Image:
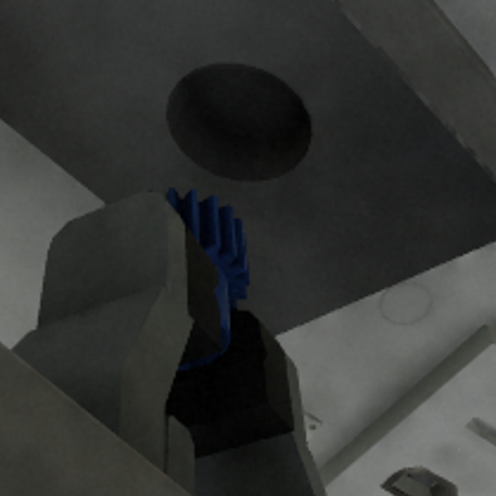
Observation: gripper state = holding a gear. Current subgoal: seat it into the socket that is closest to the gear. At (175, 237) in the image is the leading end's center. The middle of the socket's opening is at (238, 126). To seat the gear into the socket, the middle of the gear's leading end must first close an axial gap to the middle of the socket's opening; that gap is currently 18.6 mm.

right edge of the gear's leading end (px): (242, 247)
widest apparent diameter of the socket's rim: 148 px
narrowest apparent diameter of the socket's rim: 114 px
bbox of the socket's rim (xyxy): [166, 63, 311, 181]
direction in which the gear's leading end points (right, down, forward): [-0.08, -0.72, 0.69]
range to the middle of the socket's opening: 13.5 cm
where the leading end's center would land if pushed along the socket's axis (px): (202, 162)

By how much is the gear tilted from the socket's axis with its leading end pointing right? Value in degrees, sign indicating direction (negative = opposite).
-15

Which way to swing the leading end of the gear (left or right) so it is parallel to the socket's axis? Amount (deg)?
right, 15°

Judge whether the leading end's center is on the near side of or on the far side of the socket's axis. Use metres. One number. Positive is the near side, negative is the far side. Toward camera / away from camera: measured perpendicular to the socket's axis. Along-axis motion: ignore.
-0.0105

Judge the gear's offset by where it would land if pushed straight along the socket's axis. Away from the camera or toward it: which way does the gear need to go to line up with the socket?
toward
